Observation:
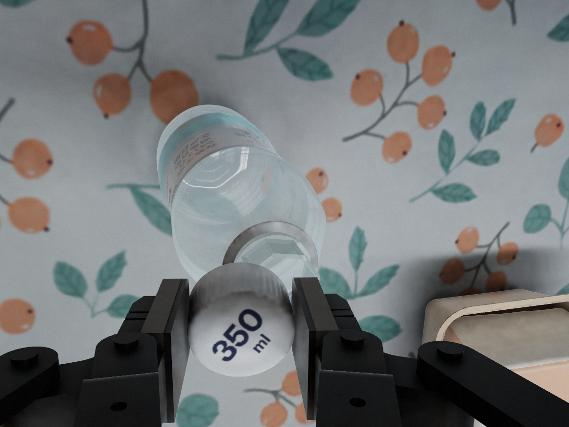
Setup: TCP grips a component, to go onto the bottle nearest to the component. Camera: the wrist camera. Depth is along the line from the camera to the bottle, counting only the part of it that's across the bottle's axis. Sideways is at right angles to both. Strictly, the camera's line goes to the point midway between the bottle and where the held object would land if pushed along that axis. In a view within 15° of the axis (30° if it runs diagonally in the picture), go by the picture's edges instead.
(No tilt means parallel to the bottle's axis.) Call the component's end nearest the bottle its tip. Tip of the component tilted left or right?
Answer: Right

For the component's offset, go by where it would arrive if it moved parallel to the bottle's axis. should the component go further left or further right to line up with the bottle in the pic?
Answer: further right

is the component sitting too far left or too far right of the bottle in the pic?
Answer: too far left

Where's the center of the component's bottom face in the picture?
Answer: [238, 305]

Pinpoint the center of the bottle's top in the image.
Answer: [282, 288]

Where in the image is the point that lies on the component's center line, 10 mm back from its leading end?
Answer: [241, 326]

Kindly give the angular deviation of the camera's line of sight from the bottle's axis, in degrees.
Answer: 32

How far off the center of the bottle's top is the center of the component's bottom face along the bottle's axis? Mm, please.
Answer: 4 mm

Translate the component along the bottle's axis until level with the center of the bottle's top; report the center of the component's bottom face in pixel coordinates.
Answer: [236, 298]

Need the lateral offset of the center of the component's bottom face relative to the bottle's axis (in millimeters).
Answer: 14
